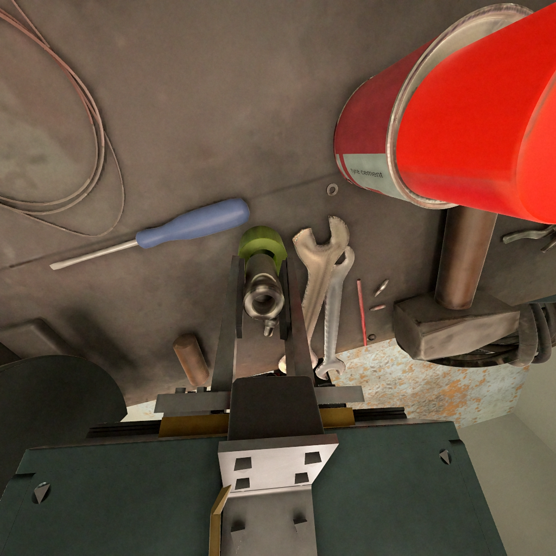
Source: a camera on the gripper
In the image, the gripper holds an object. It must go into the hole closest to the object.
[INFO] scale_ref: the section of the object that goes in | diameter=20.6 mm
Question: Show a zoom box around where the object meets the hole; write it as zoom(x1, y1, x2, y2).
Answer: zoom(220, 230, 340, 350)
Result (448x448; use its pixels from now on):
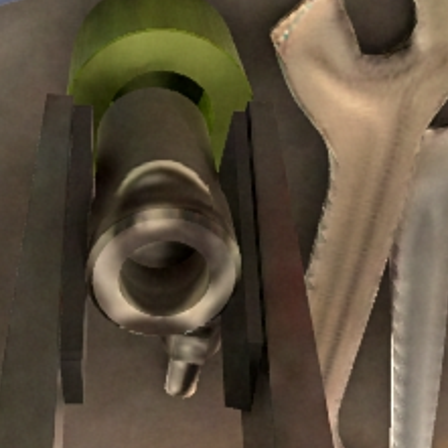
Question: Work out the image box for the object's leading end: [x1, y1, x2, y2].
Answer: [97, 87, 208, 186]
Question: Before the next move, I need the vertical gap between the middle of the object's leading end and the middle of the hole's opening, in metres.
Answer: 0.0145 m
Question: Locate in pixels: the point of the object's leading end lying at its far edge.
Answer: [158, 186]
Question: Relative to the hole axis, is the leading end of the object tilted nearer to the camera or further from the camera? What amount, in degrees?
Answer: Further, 1°
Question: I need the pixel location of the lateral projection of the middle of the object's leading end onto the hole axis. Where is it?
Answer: [164, 153]
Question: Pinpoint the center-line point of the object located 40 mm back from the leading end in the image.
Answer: [165, 261]
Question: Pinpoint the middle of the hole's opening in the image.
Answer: [161, 120]
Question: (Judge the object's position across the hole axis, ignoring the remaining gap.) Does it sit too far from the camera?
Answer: No.
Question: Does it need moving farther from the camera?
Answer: Yes.
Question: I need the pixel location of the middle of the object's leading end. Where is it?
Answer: [153, 138]
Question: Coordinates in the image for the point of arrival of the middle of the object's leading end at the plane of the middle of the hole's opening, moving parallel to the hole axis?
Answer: [150, 106]
